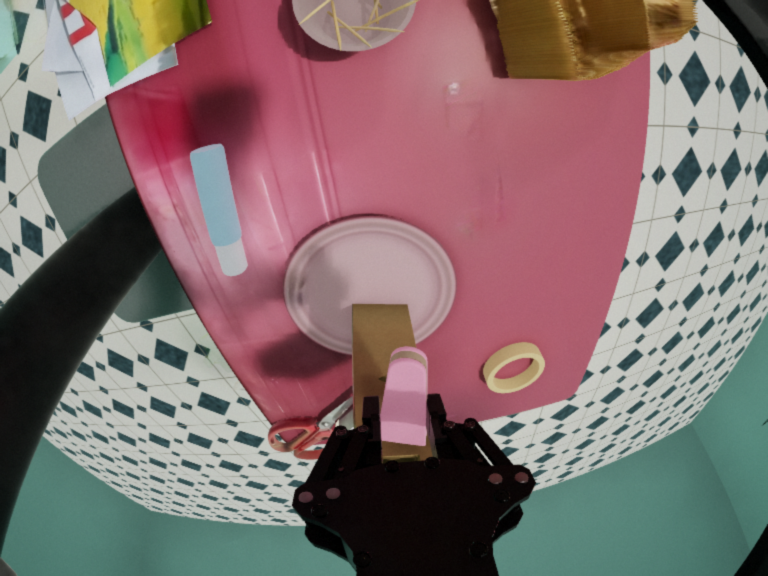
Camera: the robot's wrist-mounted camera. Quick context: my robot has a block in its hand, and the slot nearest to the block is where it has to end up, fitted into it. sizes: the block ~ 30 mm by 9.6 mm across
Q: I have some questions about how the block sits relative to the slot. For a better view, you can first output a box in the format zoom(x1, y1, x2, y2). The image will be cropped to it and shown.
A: zoom(310, 350, 490, 530)
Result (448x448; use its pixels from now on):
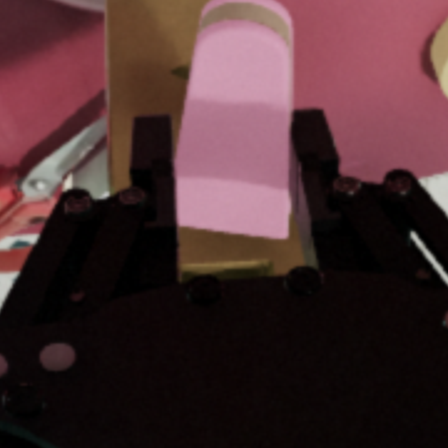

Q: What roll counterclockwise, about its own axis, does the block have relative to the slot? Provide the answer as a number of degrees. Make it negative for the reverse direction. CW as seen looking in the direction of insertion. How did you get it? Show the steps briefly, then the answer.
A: Across its leading end, its midline runs from (168, 207) to (288, 224)
Matched to the slot, that would run from (167, 220) to (288, 211)
So it's rolled about 14° clockwise
Answer: -14

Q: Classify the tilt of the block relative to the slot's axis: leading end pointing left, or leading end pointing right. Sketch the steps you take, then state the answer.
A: Leading end at (228, 216)
50 mm back along its center line: (240, 107)
If it were straight, that would be at (257, 99)
The difference has a component of 14.2 px left
At about 5.0 px/mm, that's 14.2 / 5.0 = 2.8 mm
Its rear end leans asin(2.8 / 50) = 3° that way, so its leading end points right
Answer: Right

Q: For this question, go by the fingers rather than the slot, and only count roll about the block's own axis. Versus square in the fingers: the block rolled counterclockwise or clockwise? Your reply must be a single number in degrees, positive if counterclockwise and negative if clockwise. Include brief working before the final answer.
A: Across its leading end, its midline runs from (168, 207) to (288, 224)
Square in the fingers, that would run from (167, 218) to (288, 213)
So it's rolled about 12° clockwise
Answer: -12

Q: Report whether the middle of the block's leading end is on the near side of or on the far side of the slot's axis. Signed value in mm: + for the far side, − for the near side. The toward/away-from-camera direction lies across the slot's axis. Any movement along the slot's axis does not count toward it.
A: +14.6

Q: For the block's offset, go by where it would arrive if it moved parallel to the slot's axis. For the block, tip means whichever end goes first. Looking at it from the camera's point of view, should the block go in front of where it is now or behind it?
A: front

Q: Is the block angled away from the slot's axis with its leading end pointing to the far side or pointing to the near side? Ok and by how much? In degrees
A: Far side, 3°

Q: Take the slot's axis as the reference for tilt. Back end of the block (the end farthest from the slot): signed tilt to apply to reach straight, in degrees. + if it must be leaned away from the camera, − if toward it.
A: 3°
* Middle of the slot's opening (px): (211, 284)
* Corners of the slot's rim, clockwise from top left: (144, 265), (272, 259), (279, 301), (147, 308)
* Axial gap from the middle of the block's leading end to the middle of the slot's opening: 10.5 mm
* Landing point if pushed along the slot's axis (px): (223, 235)
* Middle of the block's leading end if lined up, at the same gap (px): (216, 267)
